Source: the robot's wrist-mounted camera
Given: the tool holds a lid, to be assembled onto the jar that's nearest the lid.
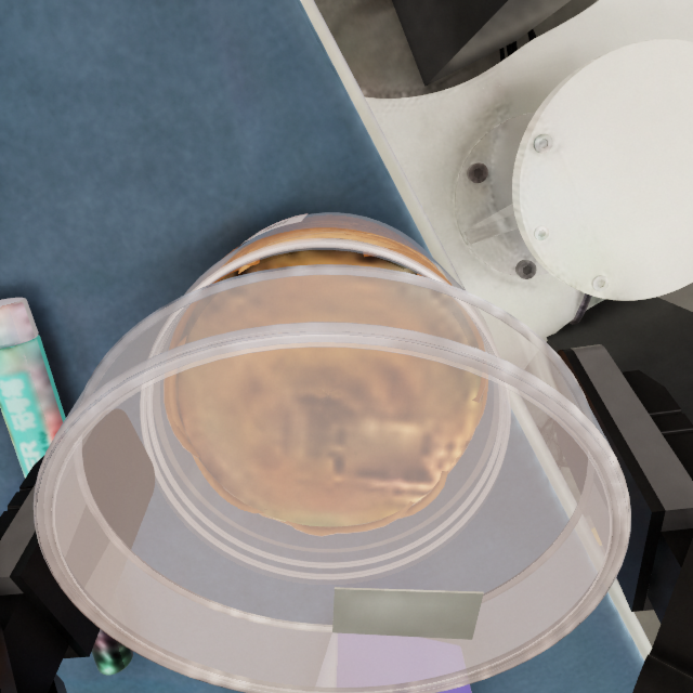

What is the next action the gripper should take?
Tilt the lid's back end 16.7° toward the camera, pivoting on its leading end. Shift the lid 2.5 mm left and 3.0 mm away from the camera. Then guide it straight on.
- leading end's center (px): [334, 491]
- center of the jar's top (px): [325, 428]
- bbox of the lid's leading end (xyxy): [76, 264, 594, 627]
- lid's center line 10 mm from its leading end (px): [333, 543]
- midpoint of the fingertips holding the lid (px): [339, 399]
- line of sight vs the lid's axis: 49.1°
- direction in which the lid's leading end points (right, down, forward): [0.01, -0.57, 0.82]
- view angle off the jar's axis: 26.2°
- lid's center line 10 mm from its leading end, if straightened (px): [333, 529]
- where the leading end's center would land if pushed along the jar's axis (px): [337, 416]
